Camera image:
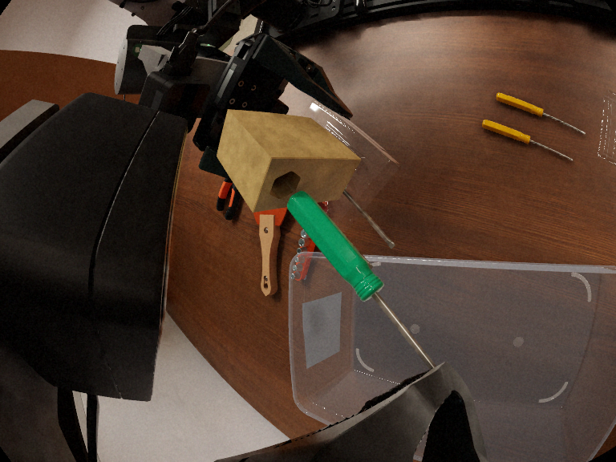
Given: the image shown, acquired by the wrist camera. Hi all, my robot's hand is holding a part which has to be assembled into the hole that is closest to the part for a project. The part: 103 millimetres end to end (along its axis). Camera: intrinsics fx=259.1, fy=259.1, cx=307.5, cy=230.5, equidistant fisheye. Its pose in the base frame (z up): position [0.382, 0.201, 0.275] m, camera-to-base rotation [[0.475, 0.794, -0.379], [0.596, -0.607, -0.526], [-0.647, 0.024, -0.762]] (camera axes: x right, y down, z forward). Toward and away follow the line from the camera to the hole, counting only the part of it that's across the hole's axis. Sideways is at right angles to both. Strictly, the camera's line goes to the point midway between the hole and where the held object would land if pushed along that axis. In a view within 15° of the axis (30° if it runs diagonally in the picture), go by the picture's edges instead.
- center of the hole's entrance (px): (285, 185)
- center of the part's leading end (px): (295, 198)
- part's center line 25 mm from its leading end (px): (329, 239)
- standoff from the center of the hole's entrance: 7.6 mm
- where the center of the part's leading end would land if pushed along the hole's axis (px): (286, 187)
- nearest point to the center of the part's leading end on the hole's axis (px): (294, 196)
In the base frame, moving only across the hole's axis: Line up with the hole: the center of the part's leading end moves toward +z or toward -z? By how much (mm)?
+z, 1.5 mm
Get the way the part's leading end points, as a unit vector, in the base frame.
[-0.99, -0.13, 0.01]
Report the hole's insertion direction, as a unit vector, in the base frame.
[-0.99, -0.14, 0.00]
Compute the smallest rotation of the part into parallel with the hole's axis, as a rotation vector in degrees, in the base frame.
[0, -1, 0]
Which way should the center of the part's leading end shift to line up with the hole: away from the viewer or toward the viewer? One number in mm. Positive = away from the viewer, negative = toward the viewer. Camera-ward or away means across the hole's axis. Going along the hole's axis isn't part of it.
-1.8
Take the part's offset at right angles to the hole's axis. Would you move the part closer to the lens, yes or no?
Yes
